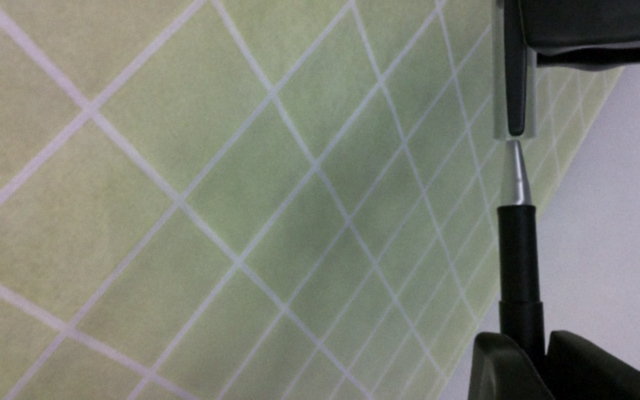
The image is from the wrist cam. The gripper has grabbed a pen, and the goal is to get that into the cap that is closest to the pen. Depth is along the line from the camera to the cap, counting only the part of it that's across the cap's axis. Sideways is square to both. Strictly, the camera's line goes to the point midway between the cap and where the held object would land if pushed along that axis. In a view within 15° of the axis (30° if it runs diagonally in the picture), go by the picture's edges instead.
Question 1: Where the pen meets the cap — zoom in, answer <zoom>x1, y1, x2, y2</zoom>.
<zoom>430, 100, 590, 260</zoom>
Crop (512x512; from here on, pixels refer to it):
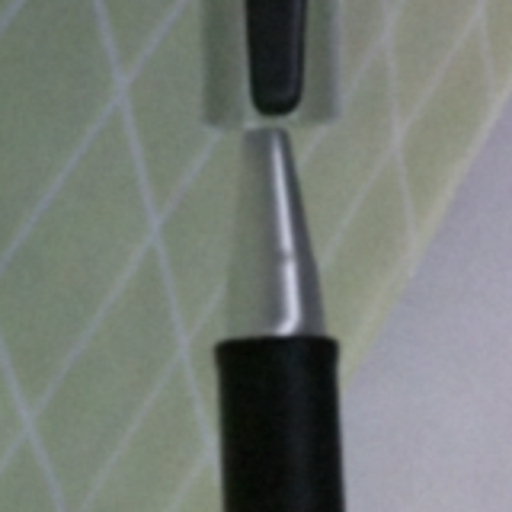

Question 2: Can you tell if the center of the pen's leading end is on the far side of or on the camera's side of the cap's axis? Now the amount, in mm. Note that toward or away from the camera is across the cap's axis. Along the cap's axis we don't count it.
Unclear from this view: somewhere between 11.0 mm to the camera's side and 3.0 mm to the far side. A closer look or another angle would help.

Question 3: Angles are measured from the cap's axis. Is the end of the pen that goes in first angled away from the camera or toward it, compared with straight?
away

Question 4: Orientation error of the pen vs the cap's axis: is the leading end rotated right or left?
Left

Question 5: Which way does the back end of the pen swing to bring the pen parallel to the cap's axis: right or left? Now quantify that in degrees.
2° left
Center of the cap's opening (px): (269, 124)
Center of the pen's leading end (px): (265, 131)
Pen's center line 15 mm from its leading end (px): (274, 336)
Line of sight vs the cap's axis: 86°
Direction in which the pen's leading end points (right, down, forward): [0.00, -0.99, 0.12]
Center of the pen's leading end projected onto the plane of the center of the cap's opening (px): (264, 125)
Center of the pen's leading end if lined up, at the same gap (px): (270, 131)
